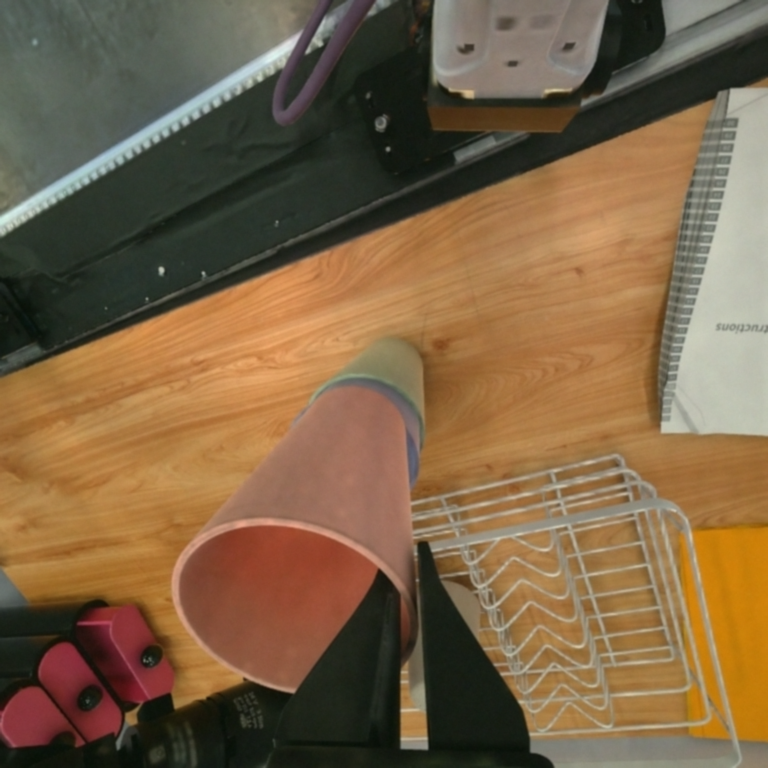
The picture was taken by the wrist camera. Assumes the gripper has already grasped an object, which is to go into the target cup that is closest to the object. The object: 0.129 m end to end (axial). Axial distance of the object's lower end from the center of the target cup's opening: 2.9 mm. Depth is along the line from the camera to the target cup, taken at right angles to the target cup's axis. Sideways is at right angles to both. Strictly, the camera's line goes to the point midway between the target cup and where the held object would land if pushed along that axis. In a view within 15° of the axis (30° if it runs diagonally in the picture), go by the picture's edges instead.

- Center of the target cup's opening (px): (350, 459)
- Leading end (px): (355, 429)
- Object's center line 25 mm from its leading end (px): (348, 452)
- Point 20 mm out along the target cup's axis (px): (342, 477)
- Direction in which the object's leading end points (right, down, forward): [0.11, -0.42, 0.90]
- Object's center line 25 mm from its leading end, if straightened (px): (345, 451)
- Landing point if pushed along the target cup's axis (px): (357, 427)

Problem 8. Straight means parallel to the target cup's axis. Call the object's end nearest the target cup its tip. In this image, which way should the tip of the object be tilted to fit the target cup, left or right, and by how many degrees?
Right, 4 degrees

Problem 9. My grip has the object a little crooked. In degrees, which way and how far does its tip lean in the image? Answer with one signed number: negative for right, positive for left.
4°

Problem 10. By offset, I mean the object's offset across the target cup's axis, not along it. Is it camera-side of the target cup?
Yes.

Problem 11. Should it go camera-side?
No.
